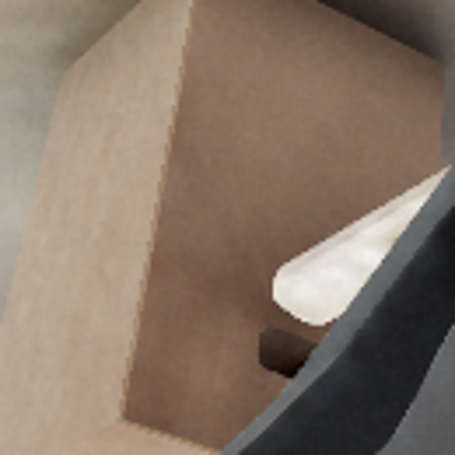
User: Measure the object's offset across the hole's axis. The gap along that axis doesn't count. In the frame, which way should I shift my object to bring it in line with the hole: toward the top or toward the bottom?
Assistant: bottom
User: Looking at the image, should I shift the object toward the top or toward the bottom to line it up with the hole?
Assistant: Shift it toward the bottom of the image.
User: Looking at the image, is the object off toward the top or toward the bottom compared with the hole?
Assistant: It's off toward the top of the image.
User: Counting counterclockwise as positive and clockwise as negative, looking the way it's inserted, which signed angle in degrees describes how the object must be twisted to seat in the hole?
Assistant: 16.7°
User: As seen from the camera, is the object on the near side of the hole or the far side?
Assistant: near
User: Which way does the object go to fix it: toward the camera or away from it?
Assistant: Away from the camera, 2.8 mm.
